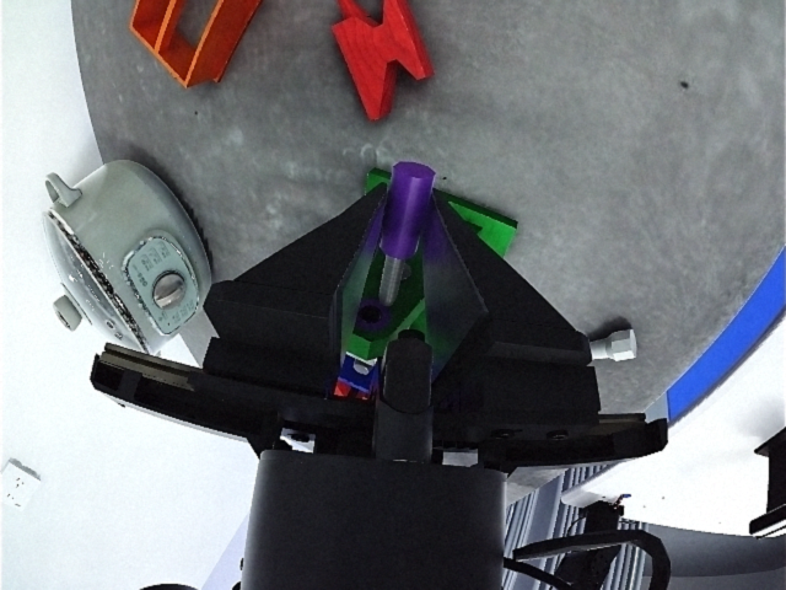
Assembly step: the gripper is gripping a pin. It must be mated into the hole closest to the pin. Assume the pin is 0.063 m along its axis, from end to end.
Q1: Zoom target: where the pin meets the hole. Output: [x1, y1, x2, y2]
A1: [280, 230, 410, 360]
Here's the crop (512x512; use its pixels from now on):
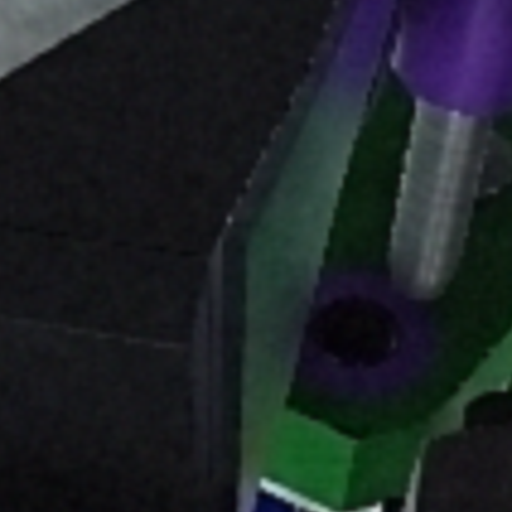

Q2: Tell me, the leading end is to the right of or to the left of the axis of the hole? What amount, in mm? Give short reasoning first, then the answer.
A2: Leading end at (418, 284), hole at (357, 332)
Gap along the axis ≈ 1.9 mm
Pushed straight in, it lands at (415, 295)
Its miss has a component of 50.9 px right
Scale that way ≈ 8.86 px/mm
Offset = 50.9 / 8.86 = 5.7 mm
So: 5.7 mm right

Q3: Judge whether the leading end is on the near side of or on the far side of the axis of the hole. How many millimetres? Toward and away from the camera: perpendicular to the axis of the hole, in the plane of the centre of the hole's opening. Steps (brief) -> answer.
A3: Leading end at (418, 284), hole at (357, 332)
Gap along the axis ≈ 1.9 mm
Pushed straight in, it lands at (415, 295)
Its miss has a component of 46.9 px to the far side
Scale that way ≈ 6.64 px/mm
Offset = 46.9 / 6.64 = 7.1 mm
So: 7.1 mm to the far side

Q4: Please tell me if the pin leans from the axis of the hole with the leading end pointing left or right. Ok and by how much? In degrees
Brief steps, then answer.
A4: Leading end at (418, 284)
30 mm back along its center line: (464, 66)
If it were straight, that would be at (461, 80)
The difference has a component of 1.5 px right
At about 10.11 px/mm, that's 1.5 / 10.11 = 0.1 mm
Its rear end leans asin(0.1 / 30) = 0° that way
So: 0°

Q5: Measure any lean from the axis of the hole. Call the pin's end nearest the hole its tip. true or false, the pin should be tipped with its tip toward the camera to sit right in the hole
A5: false

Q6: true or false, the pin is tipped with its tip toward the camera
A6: true
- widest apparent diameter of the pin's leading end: 58 px
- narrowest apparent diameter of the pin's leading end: 39 px
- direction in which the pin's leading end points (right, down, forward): [-0.17, 0.74, 0.66]
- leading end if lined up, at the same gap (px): (359, 321)
